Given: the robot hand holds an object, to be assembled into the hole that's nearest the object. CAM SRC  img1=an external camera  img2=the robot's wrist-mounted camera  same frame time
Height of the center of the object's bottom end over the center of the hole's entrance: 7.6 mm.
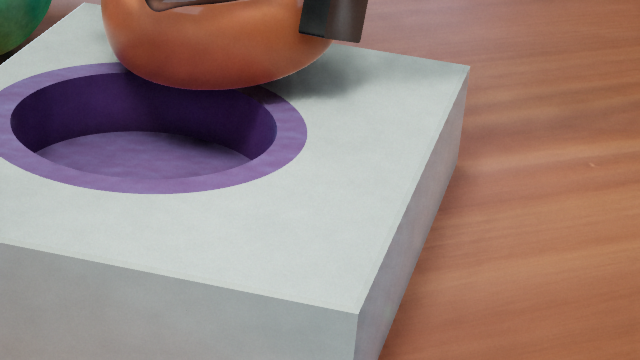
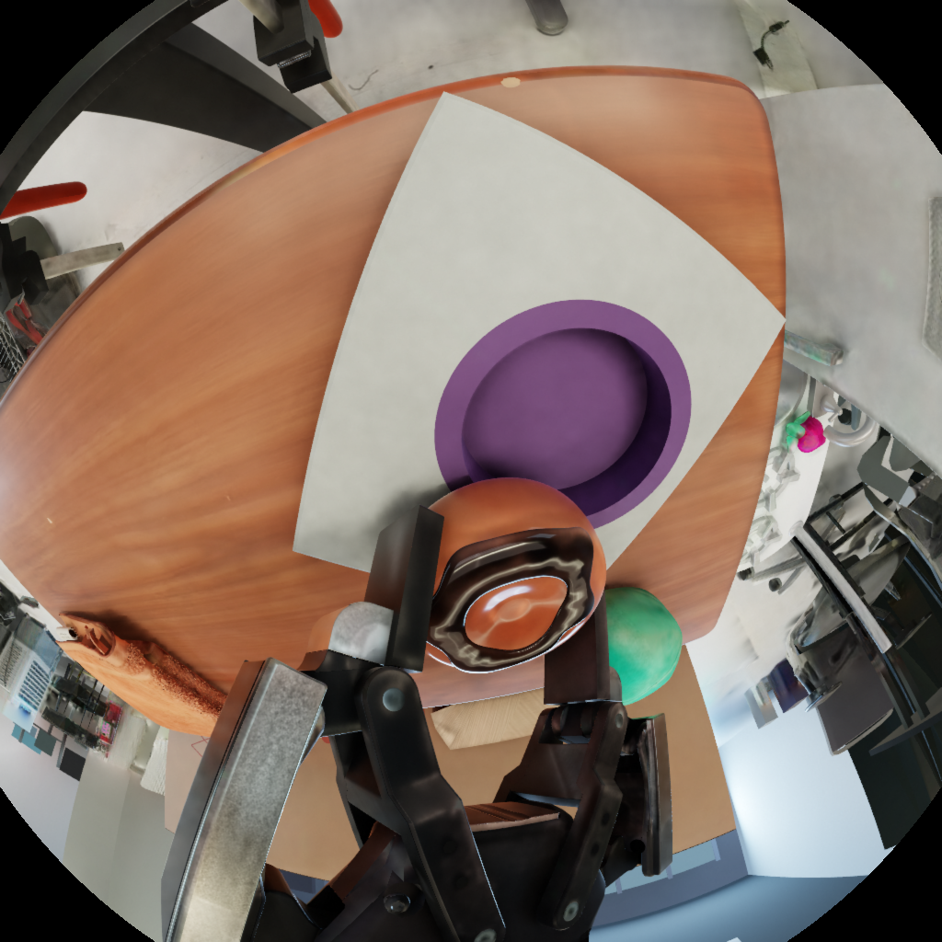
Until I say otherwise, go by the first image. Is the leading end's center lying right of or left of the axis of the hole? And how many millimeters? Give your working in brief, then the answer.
Leading end at (226, 37), hole at (145, 121)
Gap along the axis ≈ 7.6 mm
Pushed straight in, it lands at (224, 64)
Its miss has a component of 76.3 px right
Scale that way ≈ 4.07 px/mm
Offset = 76.3 / 4.07 = 18.7 mm
Final answer: 18.7 mm right

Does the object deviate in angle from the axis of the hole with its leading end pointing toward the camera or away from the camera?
Away

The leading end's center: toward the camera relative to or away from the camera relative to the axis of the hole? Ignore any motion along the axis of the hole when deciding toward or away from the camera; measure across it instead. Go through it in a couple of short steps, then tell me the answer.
The first image: leading end at (226, 37), hole at (145, 121)
The second image: leading end at (491, 557), hole at (573, 437)
Let g be the gap along the axis, d the offset away from the first image's camera, and s the offset to the right in the first image
s ≈ 18.7 mm
In the first image it looks 22.5 mm out along the axis: 0.92 g + 0.4 d - 0.01 s = 22.5
In the second image it looks -39.5 mm across the axis (right is positive): -0.63 d - 0.77 s = -39.5
Solving: g = 7.3 mm, d = 39.8 mm
Final answer: Away

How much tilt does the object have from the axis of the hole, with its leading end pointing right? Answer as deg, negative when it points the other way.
9
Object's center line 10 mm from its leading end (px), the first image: (222, 2)
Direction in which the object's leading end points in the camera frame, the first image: [0.06, 0.83, 0.55]
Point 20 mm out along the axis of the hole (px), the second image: (597, 480)
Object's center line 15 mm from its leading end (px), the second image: (505, 590)
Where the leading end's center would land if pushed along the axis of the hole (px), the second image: (488, 540)

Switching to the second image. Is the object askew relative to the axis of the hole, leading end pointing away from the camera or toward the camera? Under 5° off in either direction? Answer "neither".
neither

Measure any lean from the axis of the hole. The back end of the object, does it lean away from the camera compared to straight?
No

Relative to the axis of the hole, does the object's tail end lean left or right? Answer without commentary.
Right
